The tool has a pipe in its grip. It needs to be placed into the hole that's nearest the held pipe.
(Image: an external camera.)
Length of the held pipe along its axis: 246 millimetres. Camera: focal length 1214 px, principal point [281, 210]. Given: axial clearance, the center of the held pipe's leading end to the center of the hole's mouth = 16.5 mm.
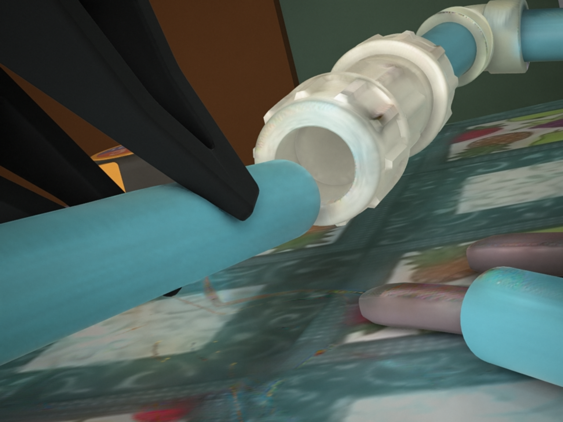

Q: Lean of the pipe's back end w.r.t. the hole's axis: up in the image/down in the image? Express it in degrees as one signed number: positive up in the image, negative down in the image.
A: 11
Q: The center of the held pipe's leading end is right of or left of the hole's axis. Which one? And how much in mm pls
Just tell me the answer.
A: left, 3.2 mm
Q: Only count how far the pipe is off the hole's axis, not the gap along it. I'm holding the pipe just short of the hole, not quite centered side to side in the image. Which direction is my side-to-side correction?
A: Rightward.
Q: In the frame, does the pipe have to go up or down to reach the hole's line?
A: It has to go up in the frame.
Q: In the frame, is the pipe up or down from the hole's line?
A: It's down from the line in the frame.
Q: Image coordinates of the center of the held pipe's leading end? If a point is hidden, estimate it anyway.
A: [282, 199]
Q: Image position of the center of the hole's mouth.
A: [314, 166]
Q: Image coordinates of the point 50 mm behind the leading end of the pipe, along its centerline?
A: [200, 227]
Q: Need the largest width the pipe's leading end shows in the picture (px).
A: 82 px
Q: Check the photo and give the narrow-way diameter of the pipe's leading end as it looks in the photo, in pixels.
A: 75 px
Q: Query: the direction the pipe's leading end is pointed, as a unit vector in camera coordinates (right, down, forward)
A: [0.35, -0.13, 0.93]
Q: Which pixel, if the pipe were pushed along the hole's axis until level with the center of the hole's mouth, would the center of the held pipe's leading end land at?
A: [302, 180]
